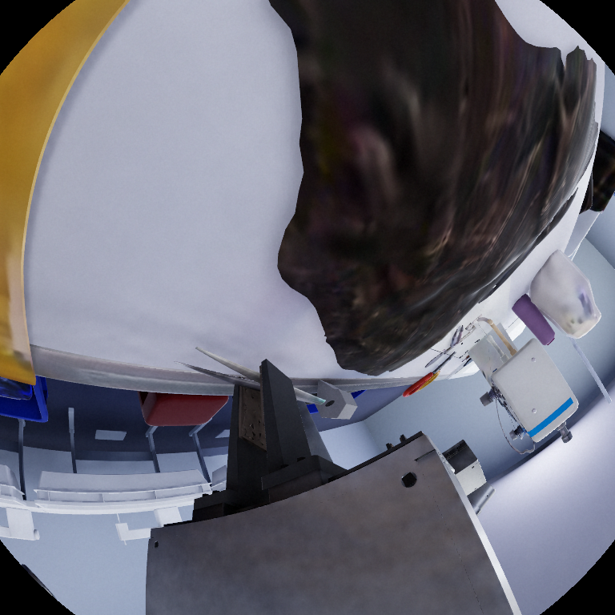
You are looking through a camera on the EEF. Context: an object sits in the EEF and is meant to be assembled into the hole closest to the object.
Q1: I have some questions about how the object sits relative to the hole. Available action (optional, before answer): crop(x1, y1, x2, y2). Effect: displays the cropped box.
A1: crop(280, 360, 380, 460)
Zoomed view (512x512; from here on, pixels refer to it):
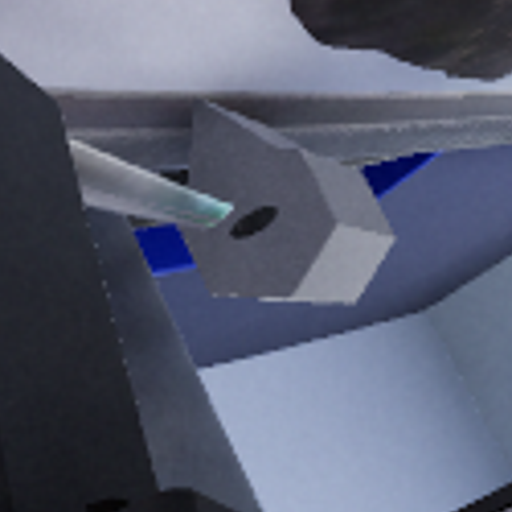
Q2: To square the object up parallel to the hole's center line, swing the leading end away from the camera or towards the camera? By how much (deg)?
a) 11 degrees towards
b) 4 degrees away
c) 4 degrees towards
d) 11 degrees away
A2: b
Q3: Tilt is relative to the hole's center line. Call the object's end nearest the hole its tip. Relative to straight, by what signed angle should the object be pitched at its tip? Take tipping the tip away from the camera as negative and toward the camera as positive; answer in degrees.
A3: -4°
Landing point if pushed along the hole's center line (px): [275, 230]
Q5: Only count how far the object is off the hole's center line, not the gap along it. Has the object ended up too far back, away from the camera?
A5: No
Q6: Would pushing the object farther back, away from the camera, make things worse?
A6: No
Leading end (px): [216, 217]
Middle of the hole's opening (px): [254, 222]
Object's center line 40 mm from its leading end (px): [101, 183]
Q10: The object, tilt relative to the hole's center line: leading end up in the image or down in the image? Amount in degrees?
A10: Down, 2 degrees
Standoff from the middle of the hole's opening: 31.0 mm
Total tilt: 5 degrees
